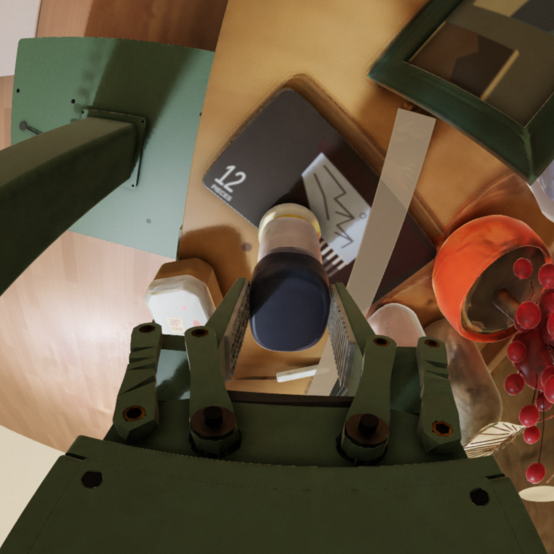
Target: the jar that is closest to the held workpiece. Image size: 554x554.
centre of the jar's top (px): (289, 283)
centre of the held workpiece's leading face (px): (289, 297)
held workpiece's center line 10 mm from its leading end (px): (289, 308)
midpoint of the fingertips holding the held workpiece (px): (289, 299)
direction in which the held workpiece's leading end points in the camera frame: [0.07, -0.63, 0.77]
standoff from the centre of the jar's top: 19.8 mm
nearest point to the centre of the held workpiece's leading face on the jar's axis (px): (289, 303)
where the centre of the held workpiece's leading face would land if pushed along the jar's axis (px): (289, 278)
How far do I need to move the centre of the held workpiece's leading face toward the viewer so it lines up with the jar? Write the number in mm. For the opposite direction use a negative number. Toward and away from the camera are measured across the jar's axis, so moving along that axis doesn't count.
-4.2
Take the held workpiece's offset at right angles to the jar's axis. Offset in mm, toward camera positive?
4.2 mm
